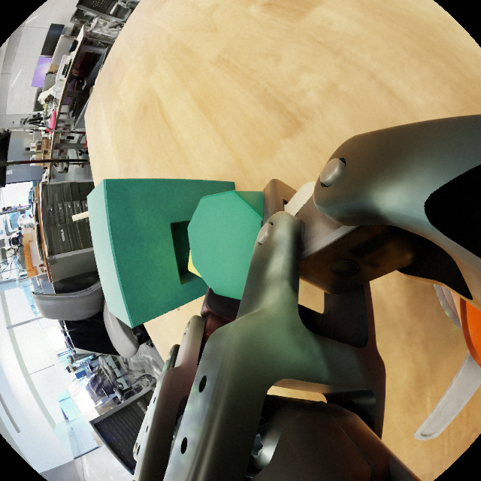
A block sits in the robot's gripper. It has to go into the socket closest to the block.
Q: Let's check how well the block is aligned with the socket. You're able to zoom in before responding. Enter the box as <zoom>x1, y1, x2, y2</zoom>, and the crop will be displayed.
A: <zoom>40, 120, 300, 380</zoom>
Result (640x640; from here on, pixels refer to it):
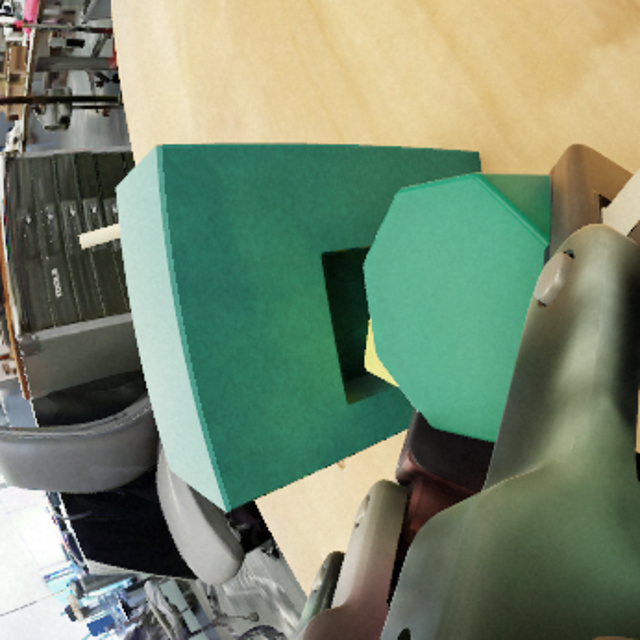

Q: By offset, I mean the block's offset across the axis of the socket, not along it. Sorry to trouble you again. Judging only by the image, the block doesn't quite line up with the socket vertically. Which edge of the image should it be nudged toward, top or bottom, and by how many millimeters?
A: Bottom, 4.6 mm

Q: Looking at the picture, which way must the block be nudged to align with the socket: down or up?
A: Down

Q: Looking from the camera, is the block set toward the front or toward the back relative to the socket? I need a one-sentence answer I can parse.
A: It is set toward the front.

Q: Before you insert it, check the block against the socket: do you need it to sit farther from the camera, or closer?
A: Farther

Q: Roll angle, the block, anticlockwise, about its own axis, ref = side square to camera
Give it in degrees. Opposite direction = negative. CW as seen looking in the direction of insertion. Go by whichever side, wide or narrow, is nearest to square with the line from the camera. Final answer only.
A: 9

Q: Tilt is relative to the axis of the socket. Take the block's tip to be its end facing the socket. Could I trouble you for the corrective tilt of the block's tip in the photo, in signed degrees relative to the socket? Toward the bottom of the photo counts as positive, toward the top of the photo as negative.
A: +2°

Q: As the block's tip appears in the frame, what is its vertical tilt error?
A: Tip tilted up
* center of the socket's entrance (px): [390, 315]
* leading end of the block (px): [445, 292]
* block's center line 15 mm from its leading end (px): [508, 291]
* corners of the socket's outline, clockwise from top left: [320, 252], [429, 237], [448, 365], [347, 405]
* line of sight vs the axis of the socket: 41 degrees
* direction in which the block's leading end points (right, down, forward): [-0.78, 0.00, 0.63]
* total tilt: 3 degrees
